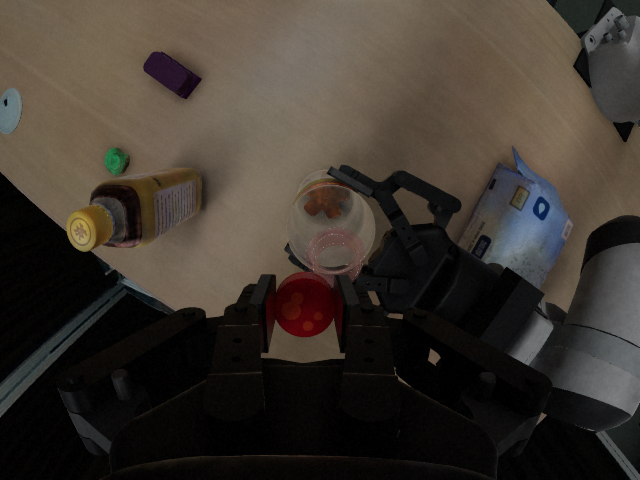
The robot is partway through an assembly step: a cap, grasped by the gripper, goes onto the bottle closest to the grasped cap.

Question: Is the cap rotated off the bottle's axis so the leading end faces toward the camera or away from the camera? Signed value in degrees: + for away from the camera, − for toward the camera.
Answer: 11

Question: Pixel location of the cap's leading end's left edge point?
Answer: (275,302)

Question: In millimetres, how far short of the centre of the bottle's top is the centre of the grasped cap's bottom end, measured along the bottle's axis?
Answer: 6.5 mm

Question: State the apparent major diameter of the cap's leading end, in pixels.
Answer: 58 px

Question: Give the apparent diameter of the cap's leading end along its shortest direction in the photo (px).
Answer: 55 px

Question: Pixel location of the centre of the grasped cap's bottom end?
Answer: (304,300)

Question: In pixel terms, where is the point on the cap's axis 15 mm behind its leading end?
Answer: (304,309)

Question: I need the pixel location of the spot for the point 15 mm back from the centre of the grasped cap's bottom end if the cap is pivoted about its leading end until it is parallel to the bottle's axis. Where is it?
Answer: (304,314)

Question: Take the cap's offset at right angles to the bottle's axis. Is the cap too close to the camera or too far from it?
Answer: Too far

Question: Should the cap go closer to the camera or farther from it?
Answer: Closer

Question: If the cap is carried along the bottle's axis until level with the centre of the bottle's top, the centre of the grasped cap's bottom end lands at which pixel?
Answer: (304,294)

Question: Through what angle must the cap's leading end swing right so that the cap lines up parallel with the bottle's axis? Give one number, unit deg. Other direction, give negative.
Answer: 2

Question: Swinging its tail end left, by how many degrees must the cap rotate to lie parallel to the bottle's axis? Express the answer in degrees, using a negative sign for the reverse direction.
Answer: 2

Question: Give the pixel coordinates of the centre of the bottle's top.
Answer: (337,266)

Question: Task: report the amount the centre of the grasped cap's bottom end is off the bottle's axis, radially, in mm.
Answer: 22.8 mm
